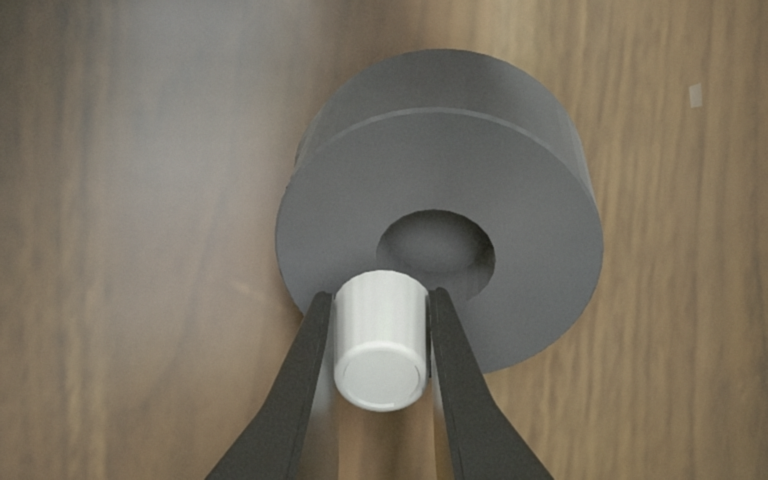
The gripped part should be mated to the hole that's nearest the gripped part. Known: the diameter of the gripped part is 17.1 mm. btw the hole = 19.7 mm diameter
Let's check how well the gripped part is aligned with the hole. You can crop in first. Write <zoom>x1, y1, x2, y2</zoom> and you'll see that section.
<zoom>250, 160, 570, 480</zoom>
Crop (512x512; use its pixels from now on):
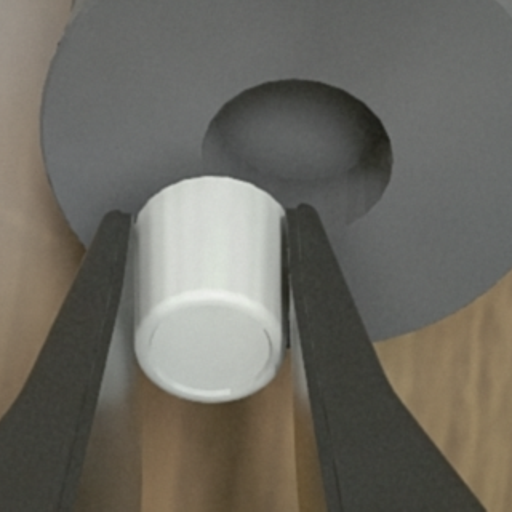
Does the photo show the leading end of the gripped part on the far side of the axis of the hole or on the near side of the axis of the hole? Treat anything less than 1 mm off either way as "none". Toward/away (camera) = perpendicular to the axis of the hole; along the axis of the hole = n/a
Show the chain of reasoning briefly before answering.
Leading end at (213, 238), hole at (296, 160)
Gap along the axis ≈ 2.0 mm
Pushed straight in, it lands at (214, 226)
Its miss has a component of 75.6 px to the far side
Scale that way ≈ 7.54 px/mm
Offset = 75.6 / 7.54 = 10.0 mm
So: far side
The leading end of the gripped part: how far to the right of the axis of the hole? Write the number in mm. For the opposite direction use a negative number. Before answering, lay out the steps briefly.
Leading end at (213, 238), hole at (296, 160)
Gap along the axis ≈ 2.0 mm
Pushed straight in, it lands at (214, 226)
Its miss has a component of 72.6 px left
Scale that way ≈ 9.44 px/mm
Offset = 72.6 / 9.44 = 7.7 mm
So: -7.7
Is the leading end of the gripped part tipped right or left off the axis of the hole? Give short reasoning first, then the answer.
Leading end at (213, 238)
10 mm back along its center line: (211, 301)
If it were straight, that would be at (202, 300)
The difference has a component of 8.8 px right
At about 9.96 px/mm, that's 8.8 / 9.96 = 0.9 mm
Its rear end leans asin(0.9 / 10) = 5° that way, so its leading end points left
So: left
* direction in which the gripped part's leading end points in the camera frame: [0.01, -0.56, 0.83]
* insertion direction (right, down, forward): [0.10, -0.55, 0.83]
